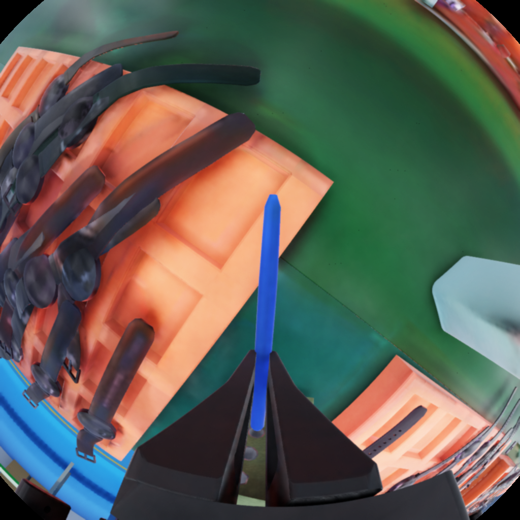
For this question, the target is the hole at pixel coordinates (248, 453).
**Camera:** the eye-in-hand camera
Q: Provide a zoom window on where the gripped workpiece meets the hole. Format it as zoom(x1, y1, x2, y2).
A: zoom(180, 360, 280, 460)
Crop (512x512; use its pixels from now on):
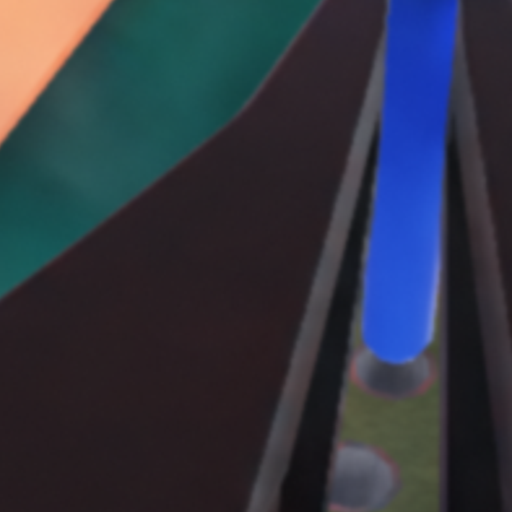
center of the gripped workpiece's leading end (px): (395, 346)
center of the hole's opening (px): (351, 477)
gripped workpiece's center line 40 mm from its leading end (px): (416, 81)
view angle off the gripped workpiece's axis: 40°
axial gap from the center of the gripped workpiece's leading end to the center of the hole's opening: 15 mm
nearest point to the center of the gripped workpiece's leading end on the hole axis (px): (358, 401)
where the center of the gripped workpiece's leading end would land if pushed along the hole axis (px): (386, 423)
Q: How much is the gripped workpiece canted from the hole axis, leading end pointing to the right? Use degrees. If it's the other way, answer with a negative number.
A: 1
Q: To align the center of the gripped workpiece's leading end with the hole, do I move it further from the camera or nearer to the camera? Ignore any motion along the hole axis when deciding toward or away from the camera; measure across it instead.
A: nearer
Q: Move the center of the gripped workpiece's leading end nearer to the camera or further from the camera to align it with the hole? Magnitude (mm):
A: nearer, 9 mm
